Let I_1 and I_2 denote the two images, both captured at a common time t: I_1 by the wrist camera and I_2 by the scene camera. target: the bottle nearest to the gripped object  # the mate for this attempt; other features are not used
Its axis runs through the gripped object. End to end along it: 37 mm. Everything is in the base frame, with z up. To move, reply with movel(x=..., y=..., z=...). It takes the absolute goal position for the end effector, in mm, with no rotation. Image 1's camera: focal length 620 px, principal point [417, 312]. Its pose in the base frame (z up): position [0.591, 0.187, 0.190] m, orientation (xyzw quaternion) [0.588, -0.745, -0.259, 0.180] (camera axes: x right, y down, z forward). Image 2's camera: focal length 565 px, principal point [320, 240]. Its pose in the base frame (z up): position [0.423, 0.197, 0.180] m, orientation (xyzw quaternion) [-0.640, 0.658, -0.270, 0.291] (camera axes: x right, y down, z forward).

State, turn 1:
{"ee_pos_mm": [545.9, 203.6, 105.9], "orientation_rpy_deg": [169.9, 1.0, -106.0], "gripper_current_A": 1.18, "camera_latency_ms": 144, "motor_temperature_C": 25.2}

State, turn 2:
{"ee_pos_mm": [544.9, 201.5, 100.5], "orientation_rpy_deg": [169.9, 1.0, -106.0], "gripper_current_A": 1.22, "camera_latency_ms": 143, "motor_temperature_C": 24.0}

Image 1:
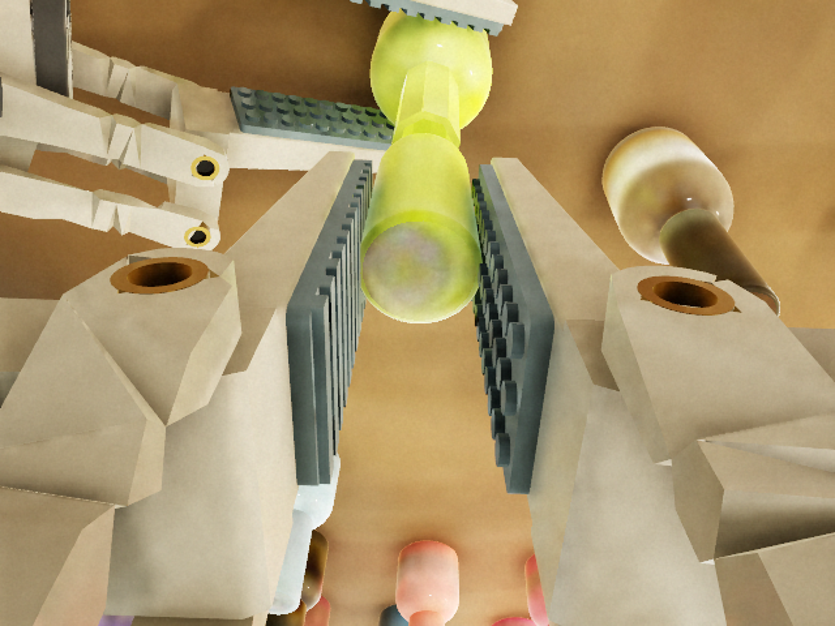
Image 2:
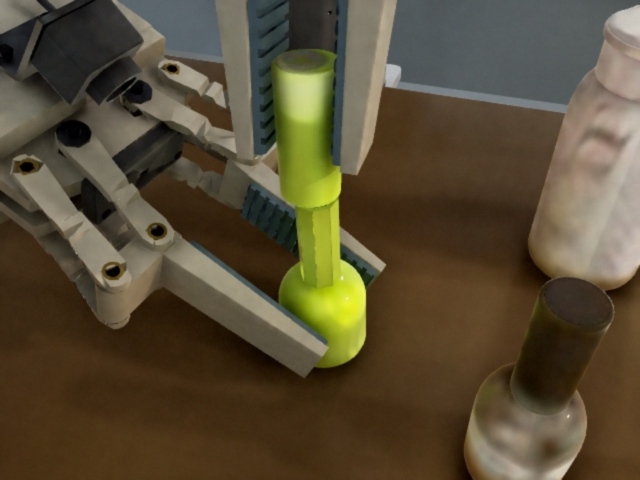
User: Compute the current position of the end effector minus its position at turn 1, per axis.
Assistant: [-1.0, -2.1, -5.4]
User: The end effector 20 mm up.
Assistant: movel(x=544.9, y=201.5, z=120.5)
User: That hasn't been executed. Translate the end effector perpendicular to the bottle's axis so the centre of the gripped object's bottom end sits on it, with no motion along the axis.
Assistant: movel(x=548.8, y=200.2, z=100.5)
